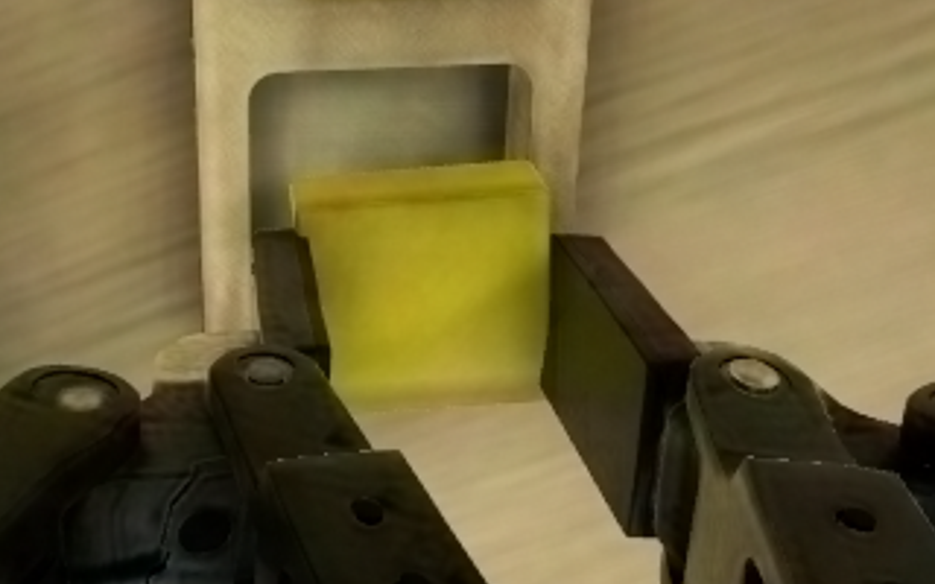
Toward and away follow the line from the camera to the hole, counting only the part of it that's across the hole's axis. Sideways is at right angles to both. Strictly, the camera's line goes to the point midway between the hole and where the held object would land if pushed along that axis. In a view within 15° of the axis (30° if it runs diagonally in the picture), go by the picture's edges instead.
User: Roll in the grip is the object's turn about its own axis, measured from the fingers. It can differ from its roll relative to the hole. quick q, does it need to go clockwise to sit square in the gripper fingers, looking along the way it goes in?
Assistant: yes
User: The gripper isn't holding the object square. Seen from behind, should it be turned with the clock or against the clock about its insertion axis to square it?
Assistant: It should be turned with the clock.
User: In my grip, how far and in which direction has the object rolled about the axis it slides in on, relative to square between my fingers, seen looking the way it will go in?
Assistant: 6° counterclockwise
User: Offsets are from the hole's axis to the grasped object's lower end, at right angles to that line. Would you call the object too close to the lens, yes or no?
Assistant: No
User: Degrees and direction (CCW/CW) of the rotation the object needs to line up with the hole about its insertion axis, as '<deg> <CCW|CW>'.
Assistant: 3 CW
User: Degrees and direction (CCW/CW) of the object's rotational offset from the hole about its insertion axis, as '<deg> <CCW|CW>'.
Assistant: 3 CCW
